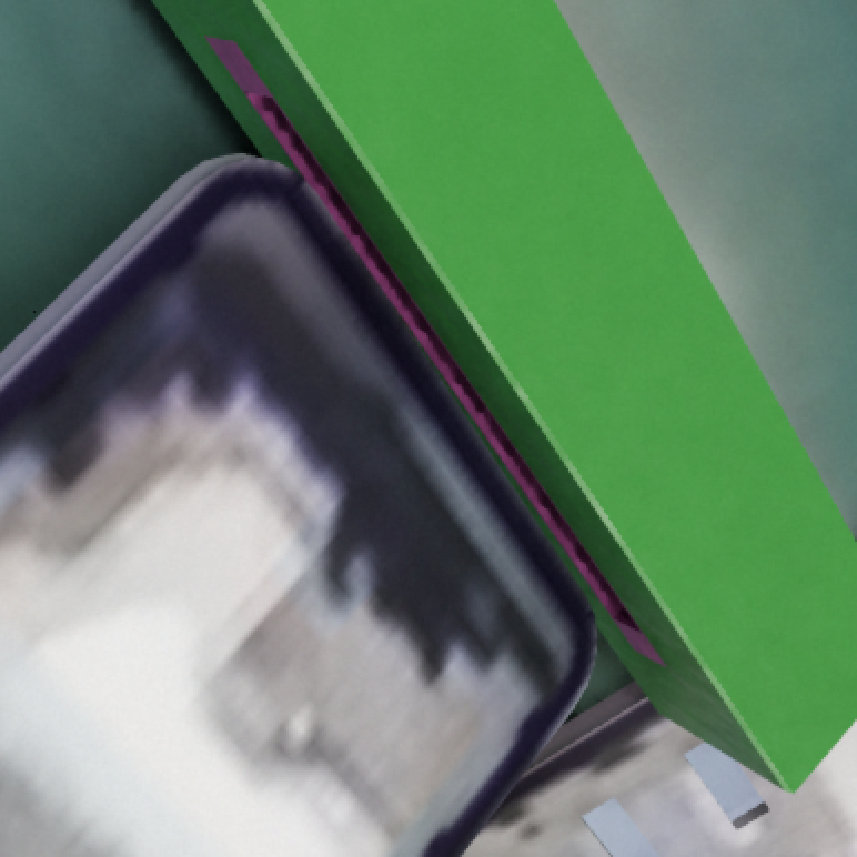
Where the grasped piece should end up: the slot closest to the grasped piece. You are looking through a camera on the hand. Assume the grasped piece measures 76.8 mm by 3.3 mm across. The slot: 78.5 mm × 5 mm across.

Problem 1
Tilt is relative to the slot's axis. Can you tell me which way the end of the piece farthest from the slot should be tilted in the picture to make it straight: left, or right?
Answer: Left
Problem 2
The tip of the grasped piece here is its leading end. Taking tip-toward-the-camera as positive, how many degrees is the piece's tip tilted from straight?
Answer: -7 degrees
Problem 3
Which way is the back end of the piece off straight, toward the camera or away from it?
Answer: Toward the camera, by 7°.
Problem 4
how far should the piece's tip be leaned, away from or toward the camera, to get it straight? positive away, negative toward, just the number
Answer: -7°
